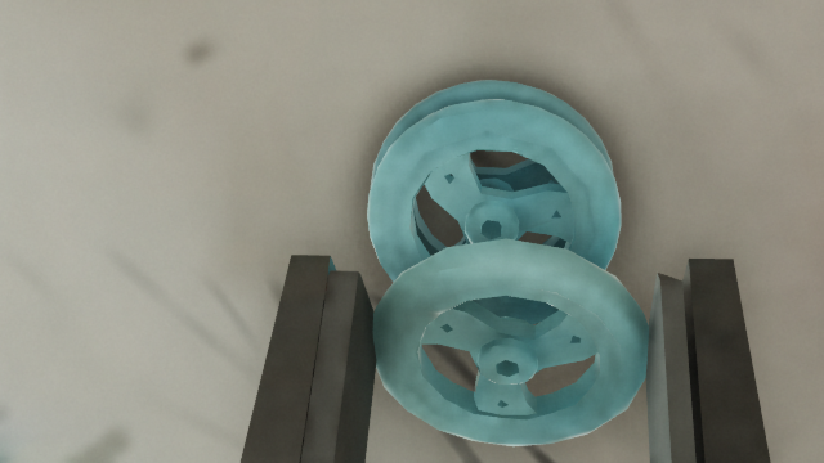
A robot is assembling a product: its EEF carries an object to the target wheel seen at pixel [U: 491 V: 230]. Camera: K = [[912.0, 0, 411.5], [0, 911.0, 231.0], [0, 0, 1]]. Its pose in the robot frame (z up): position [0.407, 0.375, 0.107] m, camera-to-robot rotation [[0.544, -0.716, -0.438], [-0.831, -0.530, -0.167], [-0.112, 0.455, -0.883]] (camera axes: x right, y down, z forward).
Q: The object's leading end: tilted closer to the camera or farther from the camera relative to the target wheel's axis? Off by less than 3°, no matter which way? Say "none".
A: Closer

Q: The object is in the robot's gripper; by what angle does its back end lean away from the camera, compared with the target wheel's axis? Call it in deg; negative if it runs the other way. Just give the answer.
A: 13

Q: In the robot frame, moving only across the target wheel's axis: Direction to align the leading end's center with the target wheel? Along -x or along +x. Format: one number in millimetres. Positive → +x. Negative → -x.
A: 4.6

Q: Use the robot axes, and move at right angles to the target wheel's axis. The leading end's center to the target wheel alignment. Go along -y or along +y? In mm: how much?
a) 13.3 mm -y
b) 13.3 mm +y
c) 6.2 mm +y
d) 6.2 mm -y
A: c

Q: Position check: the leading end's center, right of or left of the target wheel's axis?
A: Right

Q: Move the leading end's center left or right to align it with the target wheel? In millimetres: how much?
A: Left, 2.6 mm

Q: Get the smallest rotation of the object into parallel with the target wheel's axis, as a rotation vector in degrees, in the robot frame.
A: [-7, 12, 0]

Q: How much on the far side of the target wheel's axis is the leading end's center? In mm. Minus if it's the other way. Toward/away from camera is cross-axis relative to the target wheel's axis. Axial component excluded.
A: 7.3

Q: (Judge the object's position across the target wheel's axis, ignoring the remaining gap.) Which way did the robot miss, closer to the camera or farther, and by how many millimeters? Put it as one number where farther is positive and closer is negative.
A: +7.3 mm

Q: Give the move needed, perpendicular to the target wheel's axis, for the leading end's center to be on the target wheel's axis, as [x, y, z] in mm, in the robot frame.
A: [4.6, 6.2, 0.0]

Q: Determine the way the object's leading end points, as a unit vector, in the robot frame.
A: [0.20, 0.12, -0.97]
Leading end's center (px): (509, 334)
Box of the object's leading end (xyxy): [376, 233, 648, 418]
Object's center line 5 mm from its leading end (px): (507, 368)
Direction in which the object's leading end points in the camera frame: [0.12, -0.65, 0.75]
